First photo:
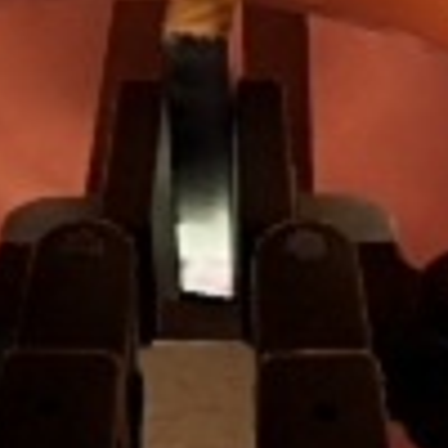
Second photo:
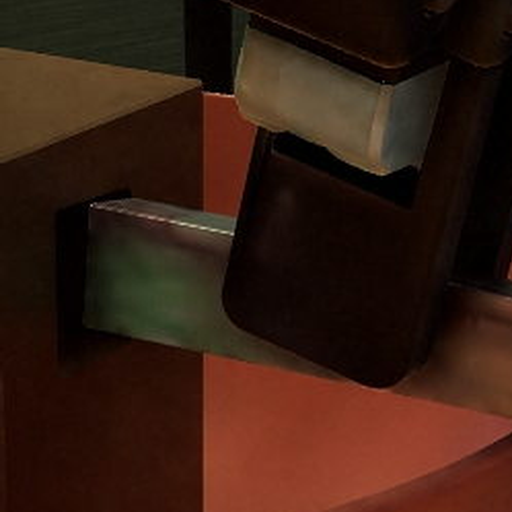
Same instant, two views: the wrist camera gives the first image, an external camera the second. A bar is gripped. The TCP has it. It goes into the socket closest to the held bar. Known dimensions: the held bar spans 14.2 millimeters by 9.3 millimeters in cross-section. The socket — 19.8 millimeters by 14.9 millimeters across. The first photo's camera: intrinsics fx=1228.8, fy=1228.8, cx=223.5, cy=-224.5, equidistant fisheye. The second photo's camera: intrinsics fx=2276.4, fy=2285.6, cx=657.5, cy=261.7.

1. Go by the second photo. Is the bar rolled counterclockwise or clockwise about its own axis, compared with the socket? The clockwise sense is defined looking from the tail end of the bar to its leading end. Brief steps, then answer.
Across its leading end, its midline runs from (103, 319) to (111, 196)
Matched to the socket, that would run from (107, 317) to (107, 198)
So it's rolled about 6° clockwise
Answer: clockwise

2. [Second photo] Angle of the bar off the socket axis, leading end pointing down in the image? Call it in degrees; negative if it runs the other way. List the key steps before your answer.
Leading end at (107, 258)
30 mm back along its center line: (346, 310)
If it were straight, that would be at (348, 305)
The difference has a component of 5.4 px down in the image
At about 9.41 px/mm, that's 5.4 / 9.41 = 0.6 mm
Its tail end leans asin(0.6 / 30) = 1° that way, so its leading end points up in the image
Answer: -1

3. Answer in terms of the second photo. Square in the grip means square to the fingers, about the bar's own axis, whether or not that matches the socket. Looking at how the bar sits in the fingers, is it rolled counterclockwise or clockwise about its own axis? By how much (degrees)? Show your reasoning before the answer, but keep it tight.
Across its leading end, its midline runs from (103, 319) to (111, 196)
Square in the fingers, that would run from (108, 317) to (106, 198)
So it's rolled about 8° clockwise
Answer: 8° clockwise

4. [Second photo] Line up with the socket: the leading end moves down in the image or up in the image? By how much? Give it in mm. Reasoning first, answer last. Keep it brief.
Leading end at (107, 258), socket at (95, 278)
Gap along the axis ≈ 1.9 mm
Pushed straight in, it lands at (92, 255)
Its miss has a component of 22.3 px up in the image
Scale that way ≈ 9.02 px/mm
Offset = 22.3 / 9.02 = 2.5 mm
Answer: 2.5 mm down

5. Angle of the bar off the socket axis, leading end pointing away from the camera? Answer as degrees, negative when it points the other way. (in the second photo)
0

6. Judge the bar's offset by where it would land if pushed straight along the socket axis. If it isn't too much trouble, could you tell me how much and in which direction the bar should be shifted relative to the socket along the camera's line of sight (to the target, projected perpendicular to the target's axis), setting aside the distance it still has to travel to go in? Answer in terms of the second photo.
1.5 mm away from the camera

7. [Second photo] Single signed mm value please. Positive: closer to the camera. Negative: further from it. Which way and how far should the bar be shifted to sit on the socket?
-1.5
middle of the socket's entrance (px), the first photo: (211, 256)
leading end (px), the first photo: (212, 263)
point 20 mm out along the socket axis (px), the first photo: (206, 181)
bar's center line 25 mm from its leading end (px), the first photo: (208, 164)
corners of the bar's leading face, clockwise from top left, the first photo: (192, 229), (245, 234), (234, 299), (178, 293)
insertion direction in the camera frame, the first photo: [0.03, 0.86, 0.51]
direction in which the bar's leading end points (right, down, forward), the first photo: [0.02, 0.87, 0.50]
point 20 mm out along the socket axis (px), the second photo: (252, 310)
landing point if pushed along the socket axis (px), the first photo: (213, 270)

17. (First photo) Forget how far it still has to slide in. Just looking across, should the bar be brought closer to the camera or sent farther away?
farther away
